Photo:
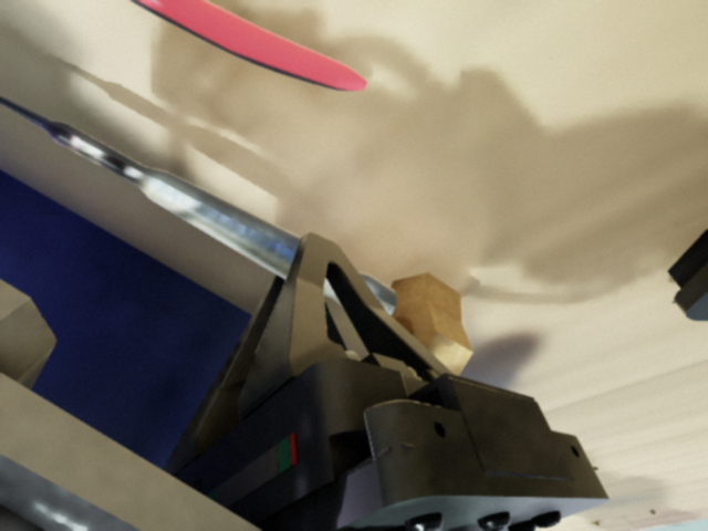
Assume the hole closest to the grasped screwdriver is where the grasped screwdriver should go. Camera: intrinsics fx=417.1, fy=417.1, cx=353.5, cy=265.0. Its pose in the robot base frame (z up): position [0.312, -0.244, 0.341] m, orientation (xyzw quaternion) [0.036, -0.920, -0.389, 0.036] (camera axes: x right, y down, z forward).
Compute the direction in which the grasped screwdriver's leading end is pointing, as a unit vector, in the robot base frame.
[-0.84, 0.53, 0.08]
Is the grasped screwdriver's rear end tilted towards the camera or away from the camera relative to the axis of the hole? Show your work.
If it were straight, the grasped screwdriver would be seen about 53° from end-on
It's seen about 60° from end-on
Its rear end leans 60 - 53 = 7° away from the camera, so its leading end points towards the camera
Answer: away
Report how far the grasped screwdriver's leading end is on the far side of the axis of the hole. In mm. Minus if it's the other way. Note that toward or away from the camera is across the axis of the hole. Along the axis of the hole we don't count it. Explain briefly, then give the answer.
Leading end at (383, 307), hole at (397, 335)
Gap along the axis ≈ 21.7 mm
Pushed straight in, it lands at (417, 327)
Its miss has a component of 14.4 px towards the camera
Scale that way ≈ 1.48 px/mm
Offset = 14.4 / 1.48 = 9.7 mm
Answer: -9.7
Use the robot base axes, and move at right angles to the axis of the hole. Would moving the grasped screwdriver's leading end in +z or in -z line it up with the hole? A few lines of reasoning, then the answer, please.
Move down in the image ≈ 7.7 mm, along [0.45, 0.60, 0.66]
Move away from the camera ≈ 9.7 mm, along [0.40, 0.53, -0.75]
z: 7.7 × 0.66 + 9.7 × -0.75 = -2.2 mm
Answer: -z
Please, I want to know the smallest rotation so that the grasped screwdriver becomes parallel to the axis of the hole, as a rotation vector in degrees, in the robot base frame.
[-3, -3, -5]
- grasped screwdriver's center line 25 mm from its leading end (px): (334, 281)
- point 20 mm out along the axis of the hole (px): (365, 318)
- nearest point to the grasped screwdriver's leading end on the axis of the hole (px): (362, 317)
